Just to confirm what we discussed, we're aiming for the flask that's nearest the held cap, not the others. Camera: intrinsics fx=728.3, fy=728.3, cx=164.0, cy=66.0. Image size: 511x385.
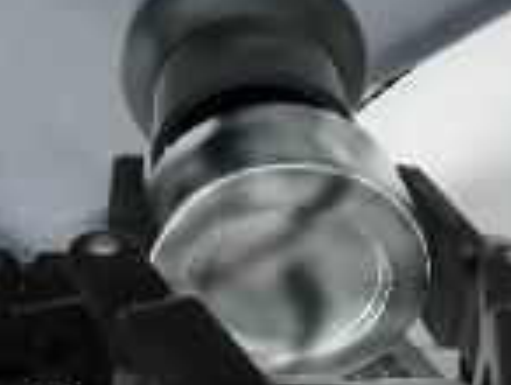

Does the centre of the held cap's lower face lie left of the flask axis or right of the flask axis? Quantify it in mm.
Right, 1.0 mm
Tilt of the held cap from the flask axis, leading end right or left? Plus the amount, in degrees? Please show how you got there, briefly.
Leading end at [269, 215]
20 mm back along its center line: [284, 280]
If it were straight, that would be at [280, 280]
The difference has a component of 4.6 px right
At about 5.17 px/mm, that's 4.6 / 5.17 = 0.9 mm
Its tail end leans asin(0.9 / 20) = 3° that way, so its leading end points left
=> Left, 3 deg
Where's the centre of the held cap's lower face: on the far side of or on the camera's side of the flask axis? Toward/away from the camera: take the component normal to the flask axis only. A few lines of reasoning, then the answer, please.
Leading end at [269, 215], flask at [256, 166]
Gap along the axis ≈ 12.6 mm
Pushed straight on, it lands at [263, 181]
Its miss has a component of 16.0 px away from the camera
Scale that way ≈ 3.53 px/mm
Offset = 16.0 / 3.53 = 4.5 mm
=> Far side
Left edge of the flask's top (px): [151, 181]
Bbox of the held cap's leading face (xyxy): [138, 101, 399, 312]
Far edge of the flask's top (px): [269, 248]
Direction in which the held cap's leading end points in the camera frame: [-0.02, -0.45, 0.89]
